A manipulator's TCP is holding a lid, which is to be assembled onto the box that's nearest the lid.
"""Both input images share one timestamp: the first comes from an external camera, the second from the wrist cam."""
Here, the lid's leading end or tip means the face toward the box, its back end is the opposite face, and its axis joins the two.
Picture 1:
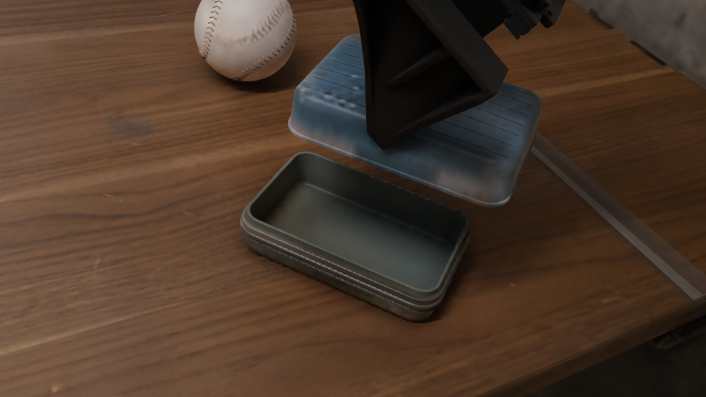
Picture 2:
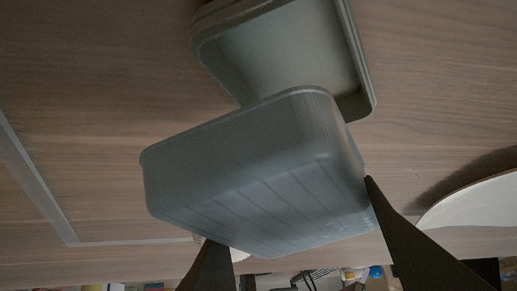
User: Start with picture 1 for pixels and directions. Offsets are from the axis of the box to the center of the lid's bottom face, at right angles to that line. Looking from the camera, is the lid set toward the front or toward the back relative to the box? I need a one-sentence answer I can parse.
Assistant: It is set toward the back.

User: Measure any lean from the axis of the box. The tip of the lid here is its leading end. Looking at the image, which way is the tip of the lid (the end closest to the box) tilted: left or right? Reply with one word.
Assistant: right

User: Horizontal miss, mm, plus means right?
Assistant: 17.6 mm

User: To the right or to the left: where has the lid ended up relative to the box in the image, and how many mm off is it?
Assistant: To the right, 17.6 mm

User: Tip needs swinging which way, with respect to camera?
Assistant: Toward the camera.
